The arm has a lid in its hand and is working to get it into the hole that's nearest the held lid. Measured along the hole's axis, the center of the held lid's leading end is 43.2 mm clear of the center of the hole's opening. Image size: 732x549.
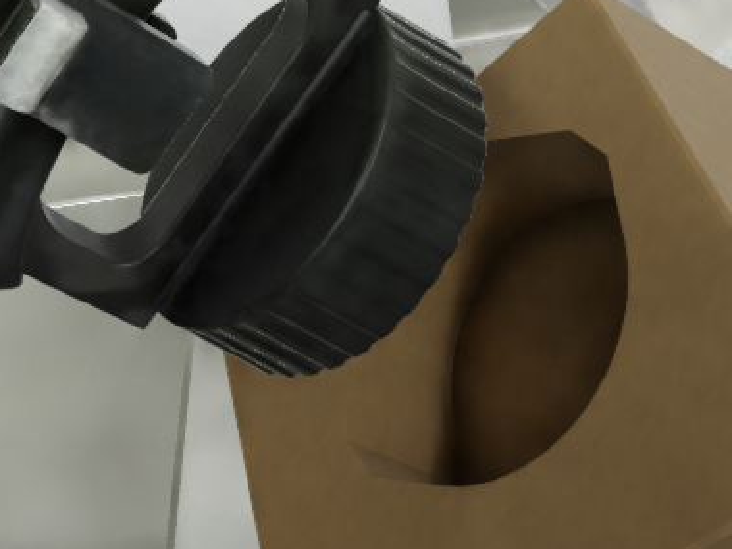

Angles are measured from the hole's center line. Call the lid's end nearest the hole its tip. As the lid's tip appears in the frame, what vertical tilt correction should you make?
Tip tilted up
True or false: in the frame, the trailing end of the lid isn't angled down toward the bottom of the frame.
True
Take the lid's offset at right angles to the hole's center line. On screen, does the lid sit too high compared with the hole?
Yes
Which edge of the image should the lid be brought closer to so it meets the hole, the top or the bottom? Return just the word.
bottom
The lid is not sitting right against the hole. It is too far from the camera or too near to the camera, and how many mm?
Too near to the camera, by 6 mm.
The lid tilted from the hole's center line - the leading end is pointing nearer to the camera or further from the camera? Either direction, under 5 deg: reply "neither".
neither
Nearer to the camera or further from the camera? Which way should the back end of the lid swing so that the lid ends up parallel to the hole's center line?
Nearer
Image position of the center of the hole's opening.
(470, 304)
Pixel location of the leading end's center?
(341, 199)
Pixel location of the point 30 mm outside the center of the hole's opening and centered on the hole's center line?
(358, 251)
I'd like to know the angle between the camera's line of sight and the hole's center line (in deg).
47
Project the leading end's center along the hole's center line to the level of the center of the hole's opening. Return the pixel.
(506, 281)
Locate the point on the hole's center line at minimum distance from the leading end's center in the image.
(306, 226)
